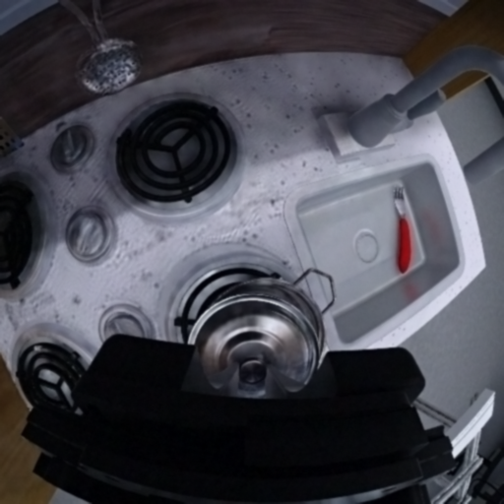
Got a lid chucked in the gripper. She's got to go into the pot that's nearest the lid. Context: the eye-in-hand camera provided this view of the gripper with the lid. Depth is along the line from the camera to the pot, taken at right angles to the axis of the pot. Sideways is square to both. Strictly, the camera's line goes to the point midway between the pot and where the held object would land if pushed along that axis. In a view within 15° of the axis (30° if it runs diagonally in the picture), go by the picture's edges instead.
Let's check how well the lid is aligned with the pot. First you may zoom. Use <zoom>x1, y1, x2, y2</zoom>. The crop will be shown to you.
<zoom>130, 210, 420, 500</zoom>
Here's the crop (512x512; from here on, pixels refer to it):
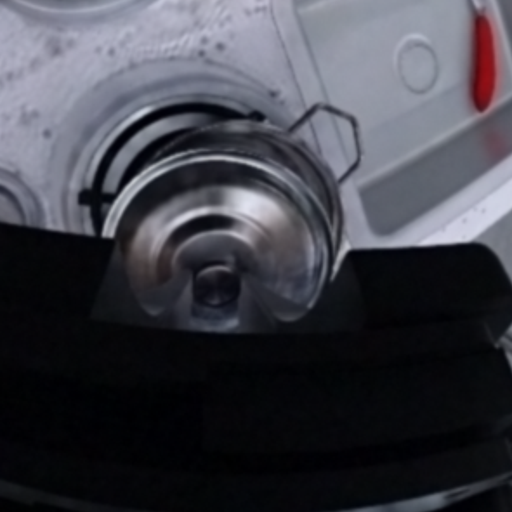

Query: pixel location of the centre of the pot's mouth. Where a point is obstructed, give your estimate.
x=237, y=240

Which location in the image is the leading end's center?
x=217, y=262

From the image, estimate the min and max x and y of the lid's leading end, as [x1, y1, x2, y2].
[100, 146, 334, 358]

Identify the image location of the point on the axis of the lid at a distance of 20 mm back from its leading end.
x=216, y=284

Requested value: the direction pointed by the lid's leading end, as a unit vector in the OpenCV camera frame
[0.02, 0.03, 1.00]

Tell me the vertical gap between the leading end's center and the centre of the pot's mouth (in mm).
11.7 mm

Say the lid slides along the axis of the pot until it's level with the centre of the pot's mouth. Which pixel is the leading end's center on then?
x=211, y=252

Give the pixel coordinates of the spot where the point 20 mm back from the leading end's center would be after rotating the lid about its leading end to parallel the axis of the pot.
x=228, y=283

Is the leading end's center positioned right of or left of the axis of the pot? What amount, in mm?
Left, 11.6 mm

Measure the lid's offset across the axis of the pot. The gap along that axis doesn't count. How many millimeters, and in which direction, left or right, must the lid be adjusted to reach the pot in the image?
11.6 mm, right

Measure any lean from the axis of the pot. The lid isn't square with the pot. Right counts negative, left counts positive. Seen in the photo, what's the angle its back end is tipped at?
10°

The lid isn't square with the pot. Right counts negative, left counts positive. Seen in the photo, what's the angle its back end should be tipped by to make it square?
-10°
